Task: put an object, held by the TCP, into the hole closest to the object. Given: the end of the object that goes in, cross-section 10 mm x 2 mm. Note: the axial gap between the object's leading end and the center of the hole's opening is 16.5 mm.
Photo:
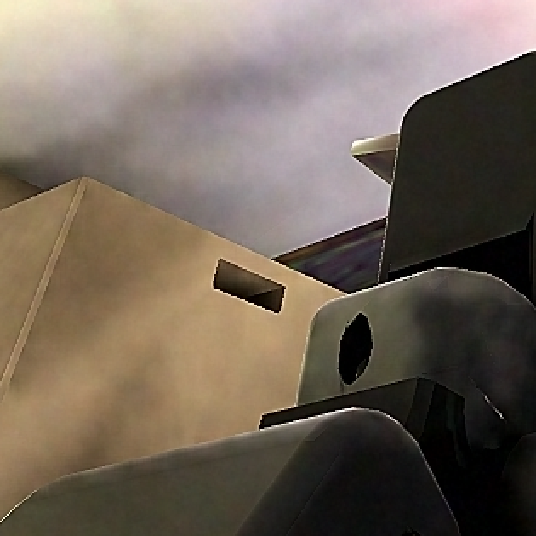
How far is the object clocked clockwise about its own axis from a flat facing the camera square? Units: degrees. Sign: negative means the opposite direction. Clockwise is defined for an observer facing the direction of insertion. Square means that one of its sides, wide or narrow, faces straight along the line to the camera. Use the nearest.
+33
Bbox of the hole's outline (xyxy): [211, 258, 285, 314]
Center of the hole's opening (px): (250, 286)
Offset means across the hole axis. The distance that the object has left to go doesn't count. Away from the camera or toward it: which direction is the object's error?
Away from the camera.
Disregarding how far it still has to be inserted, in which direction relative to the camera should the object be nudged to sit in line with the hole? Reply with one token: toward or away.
toward
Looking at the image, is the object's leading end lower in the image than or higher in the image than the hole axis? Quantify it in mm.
9.7 mm higher
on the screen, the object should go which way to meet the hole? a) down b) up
a
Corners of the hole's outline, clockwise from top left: (219, 258), (285, 286), (280, 314), (211, 287)
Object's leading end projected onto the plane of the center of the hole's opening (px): (288, 196)
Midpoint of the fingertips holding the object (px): (533, 122)
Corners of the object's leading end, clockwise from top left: (353, 141), (399, 177), (395, 191), (349, 155)
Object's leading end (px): (375, 166)
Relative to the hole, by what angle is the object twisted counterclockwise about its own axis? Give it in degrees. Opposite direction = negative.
-5
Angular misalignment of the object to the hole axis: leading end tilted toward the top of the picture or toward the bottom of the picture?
Up
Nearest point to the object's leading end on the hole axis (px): (344, 260)
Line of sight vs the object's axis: 48°
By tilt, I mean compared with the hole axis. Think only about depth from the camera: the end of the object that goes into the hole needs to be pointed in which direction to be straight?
Toward the camera
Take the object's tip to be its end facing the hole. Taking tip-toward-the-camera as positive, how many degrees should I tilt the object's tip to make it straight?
3 degrees
